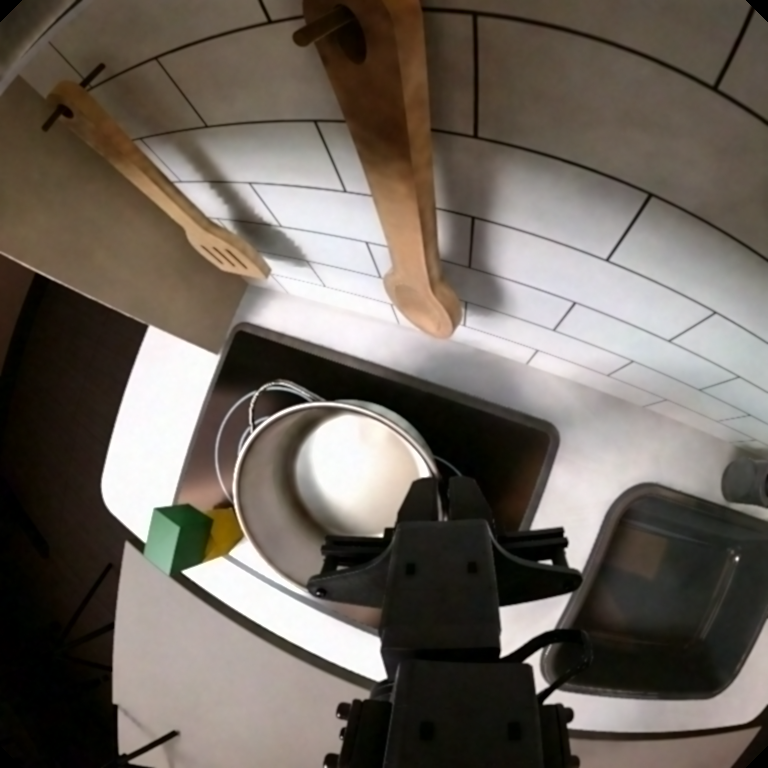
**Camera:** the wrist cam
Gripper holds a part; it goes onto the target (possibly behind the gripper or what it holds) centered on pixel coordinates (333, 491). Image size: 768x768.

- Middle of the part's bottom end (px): (355, 480)
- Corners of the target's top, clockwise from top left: (237, 328), (553, 434), (457, 658), (173, 516)
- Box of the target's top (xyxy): [173, 328, 553, 658]
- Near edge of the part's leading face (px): (425, 459)
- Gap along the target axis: 0.018 m
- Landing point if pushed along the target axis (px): (362, 478)
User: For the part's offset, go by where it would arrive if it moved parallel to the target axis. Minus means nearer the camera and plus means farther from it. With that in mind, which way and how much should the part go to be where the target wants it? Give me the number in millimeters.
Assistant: +23 mm
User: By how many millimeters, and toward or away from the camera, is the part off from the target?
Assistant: 23 mm toward the camera.
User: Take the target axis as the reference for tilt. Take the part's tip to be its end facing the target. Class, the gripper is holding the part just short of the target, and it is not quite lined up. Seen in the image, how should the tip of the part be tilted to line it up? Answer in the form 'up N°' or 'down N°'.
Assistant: down 16°
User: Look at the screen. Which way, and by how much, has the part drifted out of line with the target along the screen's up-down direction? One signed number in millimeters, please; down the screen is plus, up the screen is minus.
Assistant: -3 mm
